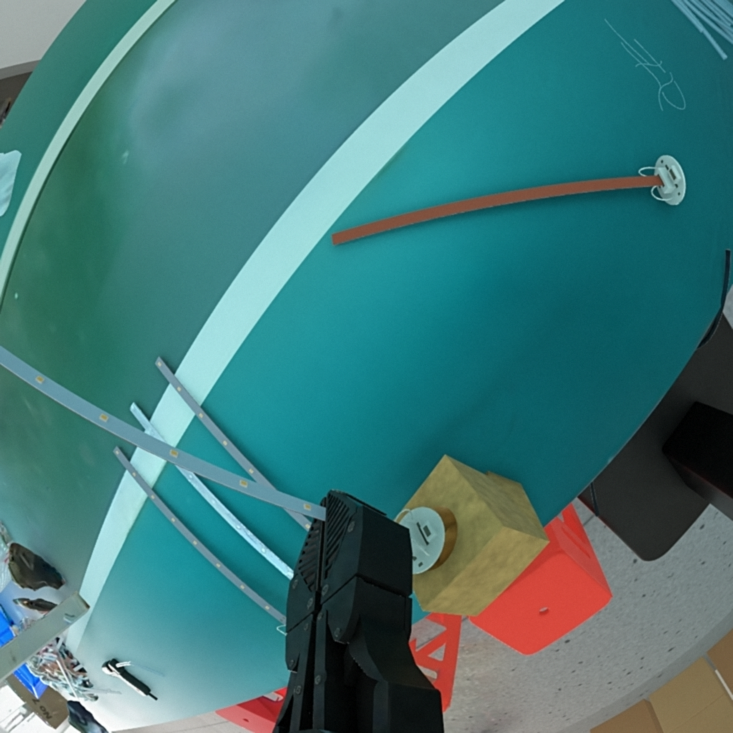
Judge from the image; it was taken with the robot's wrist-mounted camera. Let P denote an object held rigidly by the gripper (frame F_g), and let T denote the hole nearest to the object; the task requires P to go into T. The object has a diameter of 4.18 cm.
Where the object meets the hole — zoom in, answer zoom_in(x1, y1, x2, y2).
zoom_in(130, 333, 530, 733)
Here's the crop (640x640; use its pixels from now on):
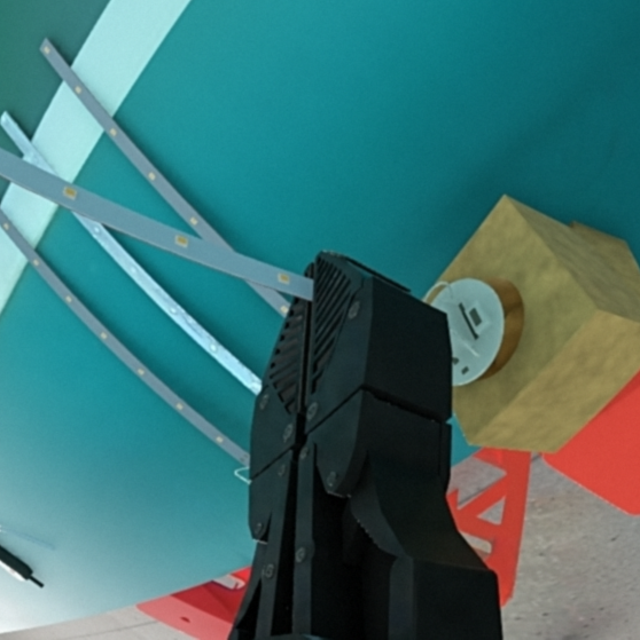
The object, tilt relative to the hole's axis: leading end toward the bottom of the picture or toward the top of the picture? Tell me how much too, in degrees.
2° up
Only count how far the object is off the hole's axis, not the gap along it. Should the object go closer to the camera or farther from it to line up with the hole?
Farther
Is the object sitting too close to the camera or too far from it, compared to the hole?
Too close
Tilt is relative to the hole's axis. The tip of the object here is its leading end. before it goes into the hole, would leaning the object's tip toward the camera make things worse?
no
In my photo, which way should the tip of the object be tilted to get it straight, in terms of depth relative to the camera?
Toward the camera
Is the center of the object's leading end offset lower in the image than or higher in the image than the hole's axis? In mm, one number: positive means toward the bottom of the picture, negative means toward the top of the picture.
4
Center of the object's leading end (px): (462, 332)
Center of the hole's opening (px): (482, 328)
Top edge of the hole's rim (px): (500, 277)
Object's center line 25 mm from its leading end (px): (413, 319)
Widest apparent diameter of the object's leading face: 108 px
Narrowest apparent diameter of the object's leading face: 77 px
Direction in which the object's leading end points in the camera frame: [0.77, 0.46, 0.43]
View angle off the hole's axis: 49°
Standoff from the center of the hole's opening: 11 mm
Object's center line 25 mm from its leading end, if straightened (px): (410, 315)
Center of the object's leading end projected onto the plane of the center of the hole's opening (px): (483, 338)
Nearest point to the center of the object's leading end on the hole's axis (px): (461, 321)
